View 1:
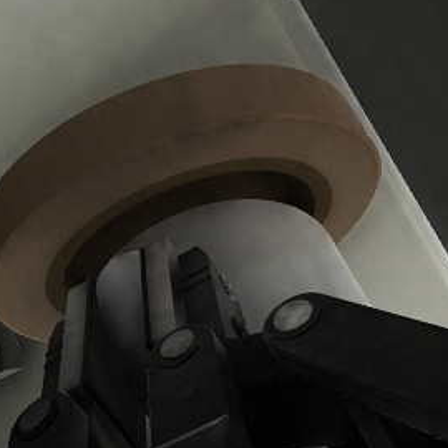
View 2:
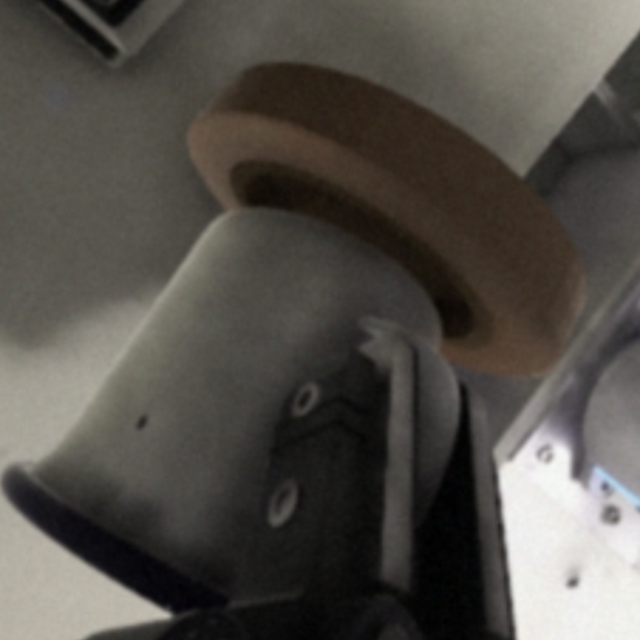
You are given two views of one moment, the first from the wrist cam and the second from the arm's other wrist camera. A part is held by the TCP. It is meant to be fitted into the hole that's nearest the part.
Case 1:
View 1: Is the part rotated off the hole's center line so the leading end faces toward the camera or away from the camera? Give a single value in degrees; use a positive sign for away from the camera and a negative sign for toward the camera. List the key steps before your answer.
Leading end at x=208, y=284
10 mm back along its center line: x=218, y=309
If it were straight, that would be at x=219, y=312
The difference has a component of 2.6 px toward the camera
At about 1.14 px/mm, that's 2.6 / 1.14 = 2.3 mm
Its back end leans asin(2.3 / 10) = 13° that way, so its leading end points away from the camera
Answer: 13
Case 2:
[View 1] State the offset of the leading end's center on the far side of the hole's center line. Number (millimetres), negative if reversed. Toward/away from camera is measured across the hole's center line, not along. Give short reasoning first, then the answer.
View 1: leading end at x=208, y=284, hole at x=192, y=252
View 2: leading end at x=323, y=282, hole at x=350, y=262
Let g be the gap along the axis, d the offset away from view 1's camera, and s the offset to the right in view 1
s ≈ 1.0 mm
In view 1 it looks 11.2 mm out along the axis: 0.9 g + 0.43 d = 11.2
In view 2 it looks -3.8 mm across the axis (right is positive): -0.58 d + 0.81 s = -3.8
Solving: g = 8.6 mm, d = 7.9 mm
Answer: 7.9
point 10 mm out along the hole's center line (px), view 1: x=203, y=280
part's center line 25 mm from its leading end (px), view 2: x=289, y=352
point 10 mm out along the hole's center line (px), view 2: x=333, y=288
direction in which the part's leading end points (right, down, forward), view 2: [0.40, -0.75, 0.53]
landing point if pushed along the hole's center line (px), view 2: x=337, y=261
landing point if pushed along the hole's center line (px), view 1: x=199, y=261
